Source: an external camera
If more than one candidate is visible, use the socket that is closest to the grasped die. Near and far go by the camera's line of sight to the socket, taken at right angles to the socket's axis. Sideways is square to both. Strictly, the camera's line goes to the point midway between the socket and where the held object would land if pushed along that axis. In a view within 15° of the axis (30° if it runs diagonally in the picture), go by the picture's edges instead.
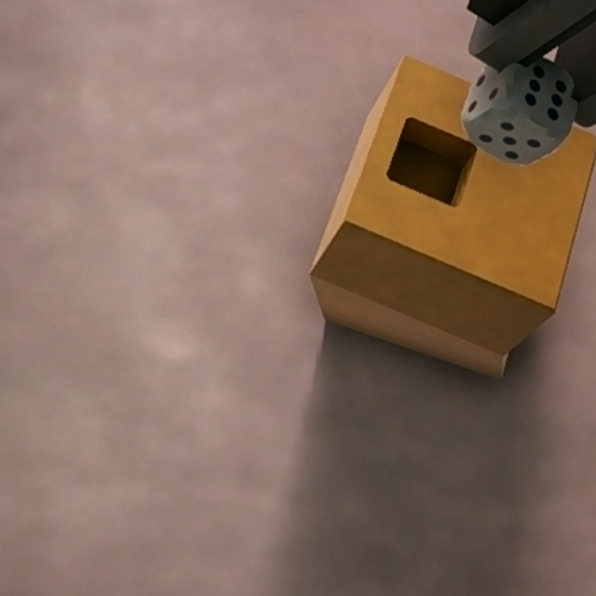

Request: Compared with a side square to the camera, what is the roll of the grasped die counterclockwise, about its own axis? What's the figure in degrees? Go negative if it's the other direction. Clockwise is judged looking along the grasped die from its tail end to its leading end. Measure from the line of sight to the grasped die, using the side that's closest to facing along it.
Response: +34
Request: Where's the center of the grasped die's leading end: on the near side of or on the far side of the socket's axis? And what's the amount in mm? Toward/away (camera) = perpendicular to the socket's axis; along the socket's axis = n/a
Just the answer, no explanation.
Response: Near side, 4 mm
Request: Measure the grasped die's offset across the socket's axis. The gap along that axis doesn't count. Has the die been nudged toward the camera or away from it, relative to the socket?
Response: Toward it
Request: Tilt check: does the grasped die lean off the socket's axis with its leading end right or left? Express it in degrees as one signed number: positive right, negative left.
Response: -15
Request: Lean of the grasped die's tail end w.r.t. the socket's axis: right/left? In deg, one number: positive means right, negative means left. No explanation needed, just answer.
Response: +15
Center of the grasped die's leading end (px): (494,122)
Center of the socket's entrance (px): (432,161)
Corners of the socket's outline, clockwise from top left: (407,115), (478,145), (458,209), (385,178)
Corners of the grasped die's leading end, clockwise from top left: (472,71), (534,111), (516,174), (452,134)
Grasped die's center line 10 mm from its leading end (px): (535,99)
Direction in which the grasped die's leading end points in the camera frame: [-0.42, 0.31, 0.85]
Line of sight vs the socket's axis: 33°
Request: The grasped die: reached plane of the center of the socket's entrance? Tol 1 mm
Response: No
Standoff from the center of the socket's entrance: 25 mm
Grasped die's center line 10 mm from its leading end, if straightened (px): (519,90)
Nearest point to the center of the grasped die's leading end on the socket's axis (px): (484,90)
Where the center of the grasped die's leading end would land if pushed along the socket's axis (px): (440,191)
